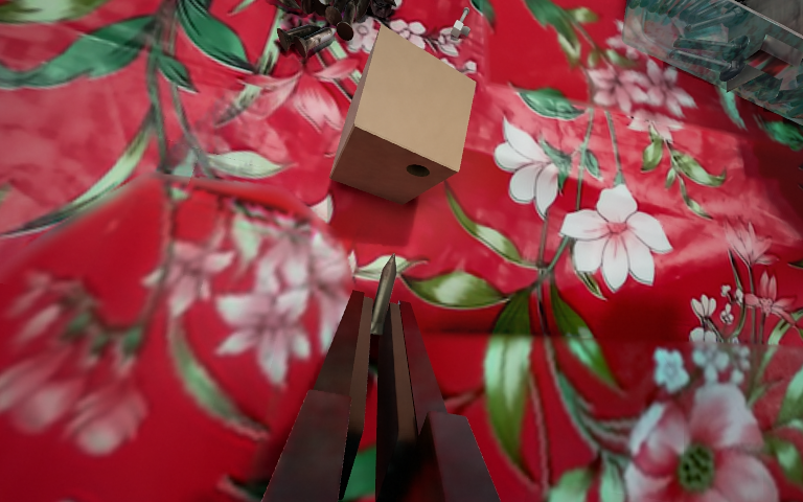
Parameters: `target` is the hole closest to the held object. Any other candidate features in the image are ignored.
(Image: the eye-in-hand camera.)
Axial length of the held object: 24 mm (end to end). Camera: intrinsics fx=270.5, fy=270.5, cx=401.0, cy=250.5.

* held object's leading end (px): [394, 253]
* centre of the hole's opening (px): [417, 170]
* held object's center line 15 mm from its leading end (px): [382, 300]
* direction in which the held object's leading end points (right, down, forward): [0.25, -0.97, -0.05]
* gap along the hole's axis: 27.6 mm
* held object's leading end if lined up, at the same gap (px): [399, 254]
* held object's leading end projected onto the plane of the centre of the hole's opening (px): [412, 170]

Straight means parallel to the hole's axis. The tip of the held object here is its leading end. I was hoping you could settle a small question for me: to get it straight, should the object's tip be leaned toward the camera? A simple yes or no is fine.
No

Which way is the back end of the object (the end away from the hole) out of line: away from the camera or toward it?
Away from the camera

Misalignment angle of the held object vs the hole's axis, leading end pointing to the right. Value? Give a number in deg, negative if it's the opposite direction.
2

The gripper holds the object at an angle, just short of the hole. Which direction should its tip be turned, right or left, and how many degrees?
Left, 2 degrees
